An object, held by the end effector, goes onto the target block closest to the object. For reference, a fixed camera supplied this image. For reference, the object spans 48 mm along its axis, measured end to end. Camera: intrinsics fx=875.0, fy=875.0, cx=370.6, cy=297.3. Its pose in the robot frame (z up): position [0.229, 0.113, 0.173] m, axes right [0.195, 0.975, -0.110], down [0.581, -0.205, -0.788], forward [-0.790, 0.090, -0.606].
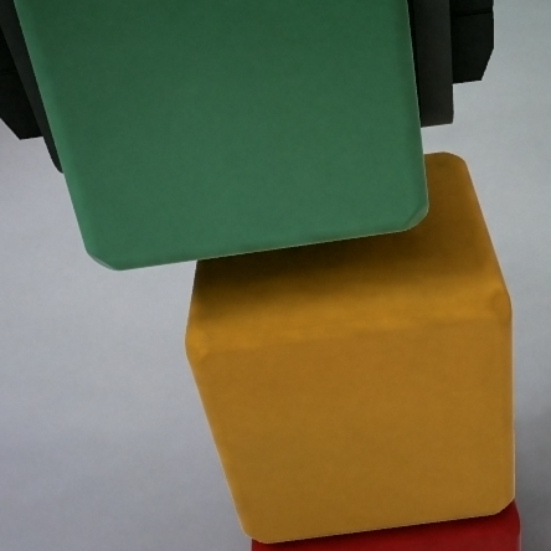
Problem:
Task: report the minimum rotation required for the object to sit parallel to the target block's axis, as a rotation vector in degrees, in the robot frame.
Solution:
[1, 12, 0]

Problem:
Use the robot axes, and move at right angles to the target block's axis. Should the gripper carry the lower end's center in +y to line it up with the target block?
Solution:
yes

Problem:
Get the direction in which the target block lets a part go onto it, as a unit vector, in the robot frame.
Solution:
[0.00, 0.00, -1.00]

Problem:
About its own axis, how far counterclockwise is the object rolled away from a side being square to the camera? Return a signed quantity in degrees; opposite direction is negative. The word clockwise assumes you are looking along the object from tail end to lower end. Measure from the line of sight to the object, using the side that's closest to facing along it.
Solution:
-6

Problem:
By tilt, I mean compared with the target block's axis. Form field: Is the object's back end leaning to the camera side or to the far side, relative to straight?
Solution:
The back end leans 12° to the far side.

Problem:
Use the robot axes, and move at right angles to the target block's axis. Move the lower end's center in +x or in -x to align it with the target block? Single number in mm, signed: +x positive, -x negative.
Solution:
4.9

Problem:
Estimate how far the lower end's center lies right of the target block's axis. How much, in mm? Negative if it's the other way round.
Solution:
-10.2

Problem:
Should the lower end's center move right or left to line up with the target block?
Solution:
right

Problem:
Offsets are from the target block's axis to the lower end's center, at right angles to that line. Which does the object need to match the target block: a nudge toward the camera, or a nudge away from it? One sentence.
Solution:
It needs a nudge toward the camera.

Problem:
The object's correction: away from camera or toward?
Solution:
Toward the camera.

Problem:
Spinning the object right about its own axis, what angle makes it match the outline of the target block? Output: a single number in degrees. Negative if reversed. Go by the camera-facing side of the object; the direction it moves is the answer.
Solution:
-1

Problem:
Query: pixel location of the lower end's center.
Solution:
(269, 201)

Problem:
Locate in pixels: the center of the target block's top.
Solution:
(339, 231)

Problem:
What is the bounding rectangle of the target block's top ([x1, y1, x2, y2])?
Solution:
[180, 144, 512, 343]

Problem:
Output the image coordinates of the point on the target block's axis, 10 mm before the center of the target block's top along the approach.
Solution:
(330, 177)

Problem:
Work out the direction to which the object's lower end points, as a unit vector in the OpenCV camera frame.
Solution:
[0.13, 0.90, 0.42]

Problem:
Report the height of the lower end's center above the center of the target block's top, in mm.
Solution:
5.1 mm

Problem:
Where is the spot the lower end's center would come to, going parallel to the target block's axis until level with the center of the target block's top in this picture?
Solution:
(275, 227)
